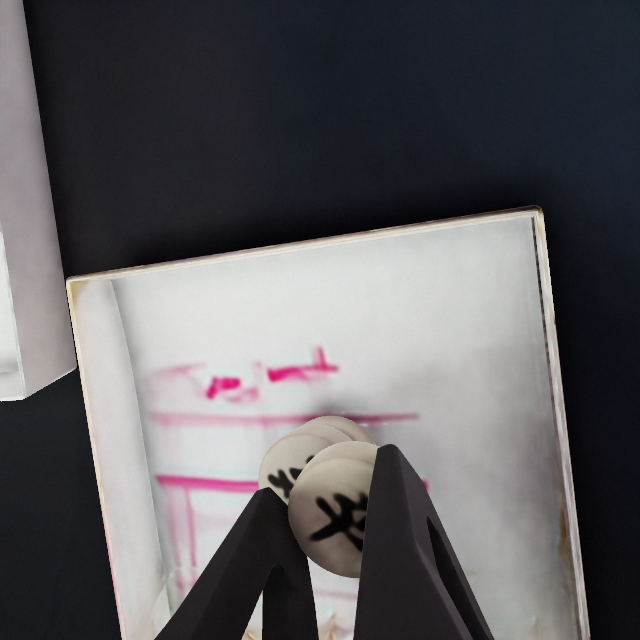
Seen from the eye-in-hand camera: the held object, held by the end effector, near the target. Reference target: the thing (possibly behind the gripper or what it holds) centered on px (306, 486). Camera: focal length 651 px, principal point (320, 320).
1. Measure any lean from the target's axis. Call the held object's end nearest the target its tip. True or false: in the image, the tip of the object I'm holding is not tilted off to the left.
False
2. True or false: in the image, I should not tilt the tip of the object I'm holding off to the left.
True
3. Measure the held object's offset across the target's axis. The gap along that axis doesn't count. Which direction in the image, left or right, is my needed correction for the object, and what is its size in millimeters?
Left, 16.3 mm
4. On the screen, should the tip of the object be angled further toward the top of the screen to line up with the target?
No
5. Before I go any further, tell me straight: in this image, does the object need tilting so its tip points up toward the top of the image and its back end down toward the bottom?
No
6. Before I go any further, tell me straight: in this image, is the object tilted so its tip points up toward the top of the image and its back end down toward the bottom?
Yes
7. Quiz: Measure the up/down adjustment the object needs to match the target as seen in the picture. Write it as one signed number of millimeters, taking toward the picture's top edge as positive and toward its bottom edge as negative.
-4.0 mm
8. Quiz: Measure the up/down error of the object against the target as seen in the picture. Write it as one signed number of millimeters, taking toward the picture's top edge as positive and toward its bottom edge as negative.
+4.0 mm
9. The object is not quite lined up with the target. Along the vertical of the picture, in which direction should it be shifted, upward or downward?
Downward
